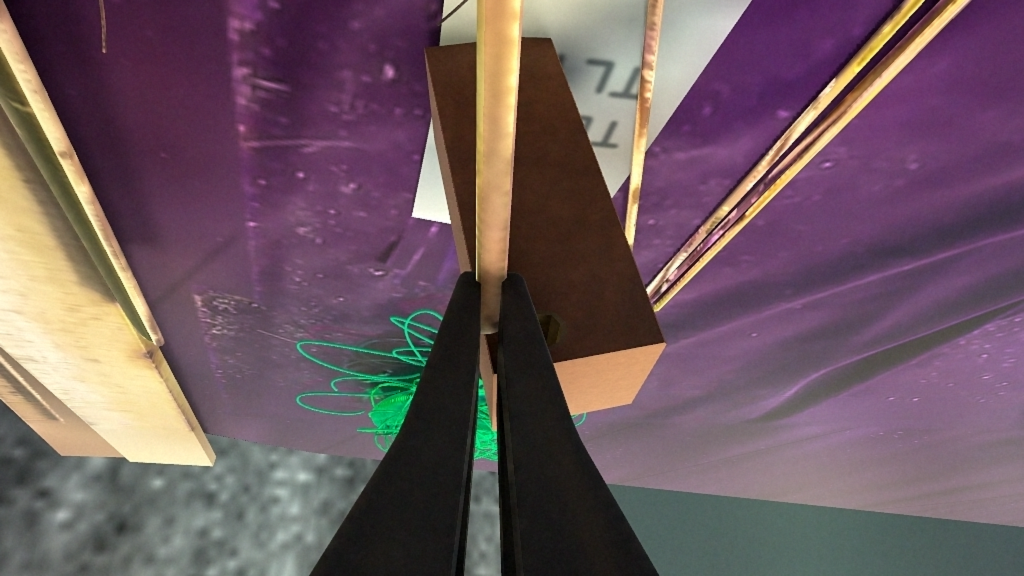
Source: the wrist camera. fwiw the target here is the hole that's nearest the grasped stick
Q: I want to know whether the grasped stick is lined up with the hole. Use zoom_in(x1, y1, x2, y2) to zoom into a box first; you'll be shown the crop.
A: zoom_in(330, 190, 610, 470)
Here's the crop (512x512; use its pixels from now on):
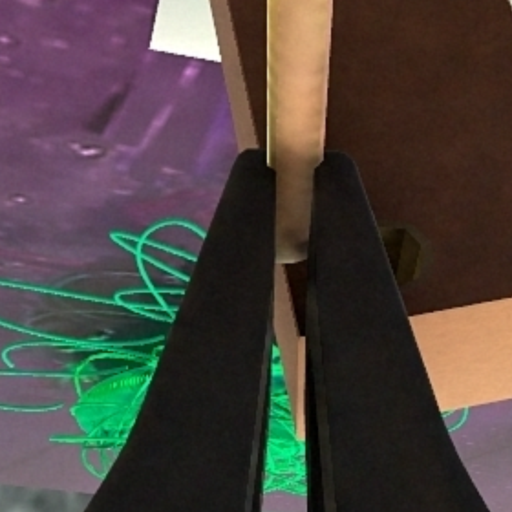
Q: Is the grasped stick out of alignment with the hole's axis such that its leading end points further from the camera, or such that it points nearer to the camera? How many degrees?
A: 1° further
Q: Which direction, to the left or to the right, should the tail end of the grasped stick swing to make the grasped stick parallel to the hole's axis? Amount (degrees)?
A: 1° left
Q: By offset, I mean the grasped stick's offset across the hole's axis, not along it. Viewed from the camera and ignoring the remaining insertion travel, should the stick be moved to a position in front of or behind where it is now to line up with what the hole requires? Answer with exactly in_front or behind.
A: behind
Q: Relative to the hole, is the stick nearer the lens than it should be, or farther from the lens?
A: Nearer
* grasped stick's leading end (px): (292, 250)
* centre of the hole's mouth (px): (376, 259)
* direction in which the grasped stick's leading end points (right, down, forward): [-0.05, 0.50, 0.87]
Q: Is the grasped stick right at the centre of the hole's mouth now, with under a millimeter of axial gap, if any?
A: no
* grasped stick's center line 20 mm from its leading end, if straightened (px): (292, 141)
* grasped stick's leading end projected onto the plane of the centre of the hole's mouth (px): (292, 266)
